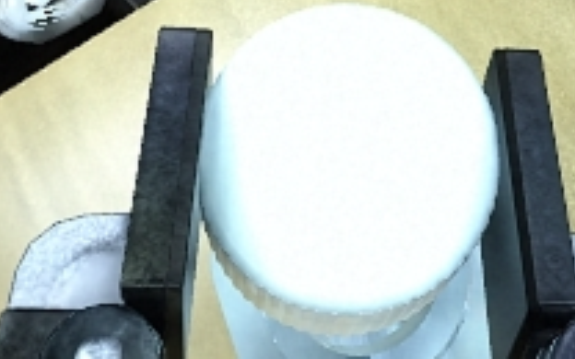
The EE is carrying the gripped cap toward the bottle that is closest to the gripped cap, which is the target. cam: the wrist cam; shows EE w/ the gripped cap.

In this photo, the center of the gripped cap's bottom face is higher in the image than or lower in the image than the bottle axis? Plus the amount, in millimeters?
higher, 2.8 mm
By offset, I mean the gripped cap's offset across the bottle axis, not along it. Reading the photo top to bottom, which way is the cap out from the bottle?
Toward the top
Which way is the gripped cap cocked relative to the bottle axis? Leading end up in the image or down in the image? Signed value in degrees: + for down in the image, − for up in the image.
-2
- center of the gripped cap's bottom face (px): [340, 182]
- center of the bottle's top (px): [350, 255]
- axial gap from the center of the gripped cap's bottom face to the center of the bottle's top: 33.8 mm
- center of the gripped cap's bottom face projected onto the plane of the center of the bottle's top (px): [379, 236]
